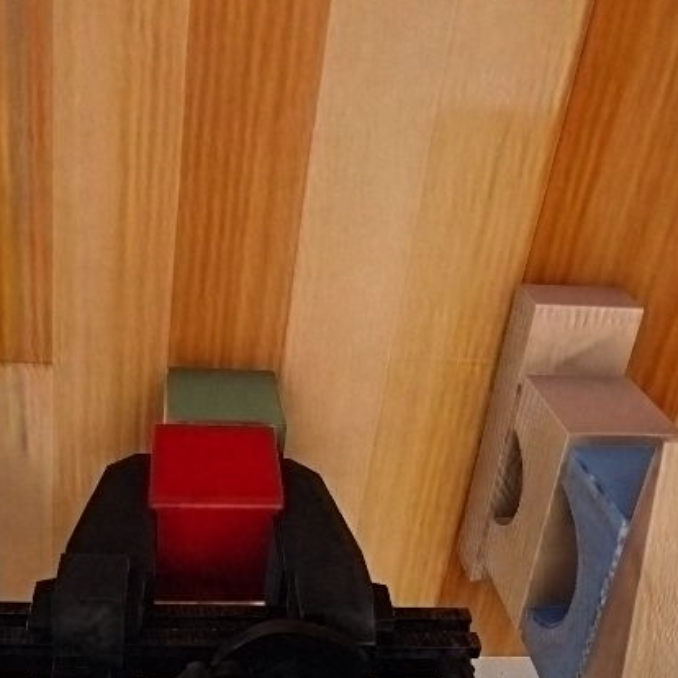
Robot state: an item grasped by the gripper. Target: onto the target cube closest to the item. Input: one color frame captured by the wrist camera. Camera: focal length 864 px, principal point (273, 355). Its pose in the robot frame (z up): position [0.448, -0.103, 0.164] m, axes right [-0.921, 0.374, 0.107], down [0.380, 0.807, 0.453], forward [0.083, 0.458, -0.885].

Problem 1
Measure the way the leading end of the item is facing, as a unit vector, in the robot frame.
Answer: [-0.05, -0.05, -1.00]

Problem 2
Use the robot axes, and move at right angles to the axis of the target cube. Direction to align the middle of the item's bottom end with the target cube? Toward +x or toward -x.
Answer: -x

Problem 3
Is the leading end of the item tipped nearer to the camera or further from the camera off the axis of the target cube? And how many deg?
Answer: Nearer, 3 deg

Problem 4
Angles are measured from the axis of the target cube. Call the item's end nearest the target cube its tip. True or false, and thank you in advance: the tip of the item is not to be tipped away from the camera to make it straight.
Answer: False

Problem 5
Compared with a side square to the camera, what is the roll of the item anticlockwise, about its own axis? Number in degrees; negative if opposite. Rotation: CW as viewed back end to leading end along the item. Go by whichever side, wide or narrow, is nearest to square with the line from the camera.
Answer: -4

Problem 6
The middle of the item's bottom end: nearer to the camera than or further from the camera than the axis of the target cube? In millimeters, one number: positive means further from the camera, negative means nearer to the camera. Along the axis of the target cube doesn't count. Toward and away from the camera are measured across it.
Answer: -2

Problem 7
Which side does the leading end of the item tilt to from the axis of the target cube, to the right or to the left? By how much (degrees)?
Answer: Right, 2 deg

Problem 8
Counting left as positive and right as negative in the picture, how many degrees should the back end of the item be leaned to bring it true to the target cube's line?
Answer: -2°

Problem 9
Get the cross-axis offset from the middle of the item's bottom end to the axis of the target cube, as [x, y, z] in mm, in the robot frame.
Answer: [-1.8, 3.2, 0.0]

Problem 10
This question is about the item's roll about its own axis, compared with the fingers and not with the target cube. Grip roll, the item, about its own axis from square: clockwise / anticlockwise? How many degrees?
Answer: 0 deg

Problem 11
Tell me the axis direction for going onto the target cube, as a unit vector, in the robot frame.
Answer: [0.00, 0.00, -1.00]
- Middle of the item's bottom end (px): (211, 472)
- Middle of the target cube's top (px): (222, 475)
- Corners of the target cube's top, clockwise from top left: (164, 420), (288, 423), (276, 525), (160, 524)
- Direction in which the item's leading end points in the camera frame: [-0.08, -0.51, 0.86]
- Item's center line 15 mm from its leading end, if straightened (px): (214, 510)
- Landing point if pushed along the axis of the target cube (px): (210, 467)
